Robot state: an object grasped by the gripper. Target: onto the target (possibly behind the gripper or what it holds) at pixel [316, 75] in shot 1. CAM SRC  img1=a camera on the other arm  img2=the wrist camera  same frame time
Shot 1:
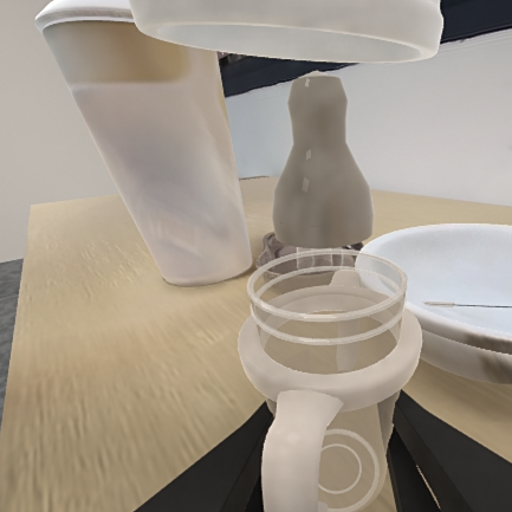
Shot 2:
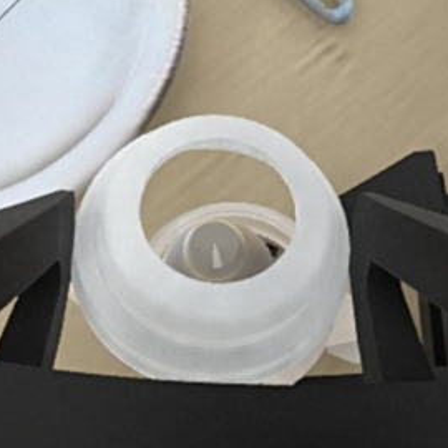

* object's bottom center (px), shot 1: (295, 49)
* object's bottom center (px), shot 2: (209, 256)
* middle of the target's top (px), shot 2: (214, 243)
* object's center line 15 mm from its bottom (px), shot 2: (215, 227)
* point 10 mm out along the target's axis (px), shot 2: (212, 228)
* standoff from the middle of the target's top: 4 mm
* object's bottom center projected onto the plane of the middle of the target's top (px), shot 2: (210, 261)
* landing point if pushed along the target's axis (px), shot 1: (297, 77)
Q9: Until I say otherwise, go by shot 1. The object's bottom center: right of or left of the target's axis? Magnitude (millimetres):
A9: 4 mm left
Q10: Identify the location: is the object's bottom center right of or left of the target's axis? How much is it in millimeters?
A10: 4 mm left
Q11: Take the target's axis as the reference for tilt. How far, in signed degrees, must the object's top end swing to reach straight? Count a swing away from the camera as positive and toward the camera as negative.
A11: +6°
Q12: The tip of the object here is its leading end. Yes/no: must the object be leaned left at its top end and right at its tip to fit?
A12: yes
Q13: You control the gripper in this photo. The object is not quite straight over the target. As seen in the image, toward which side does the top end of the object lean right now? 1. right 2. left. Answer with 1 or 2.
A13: 1
